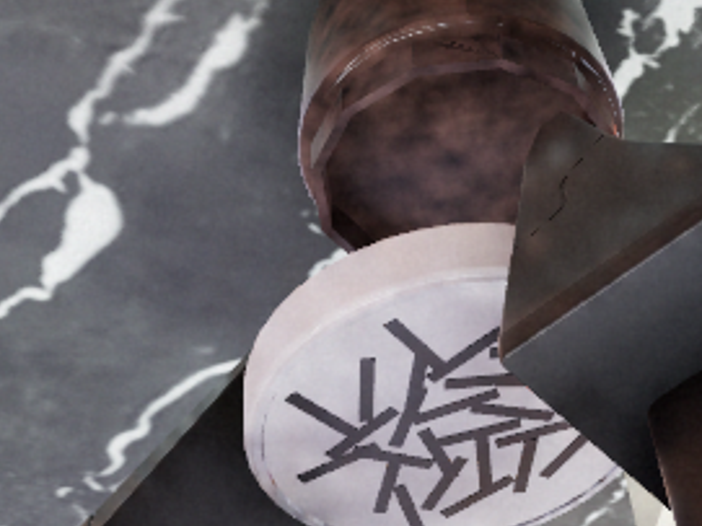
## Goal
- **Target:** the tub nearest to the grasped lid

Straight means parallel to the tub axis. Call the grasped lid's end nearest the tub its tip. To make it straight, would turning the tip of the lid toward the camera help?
Yes

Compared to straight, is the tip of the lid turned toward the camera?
No

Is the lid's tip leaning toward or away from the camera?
It's leaning away from the camera.

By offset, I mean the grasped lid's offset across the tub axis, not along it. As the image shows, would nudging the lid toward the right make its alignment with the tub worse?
No

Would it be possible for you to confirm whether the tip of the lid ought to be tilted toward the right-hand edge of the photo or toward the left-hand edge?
It ought to be tilted toward the right-hand edge.

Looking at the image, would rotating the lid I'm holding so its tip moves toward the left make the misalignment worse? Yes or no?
Yes

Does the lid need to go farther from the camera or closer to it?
Closer to the camera, by 4.1 mm.

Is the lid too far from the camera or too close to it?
Too far from the camera, by 4.1 mm.
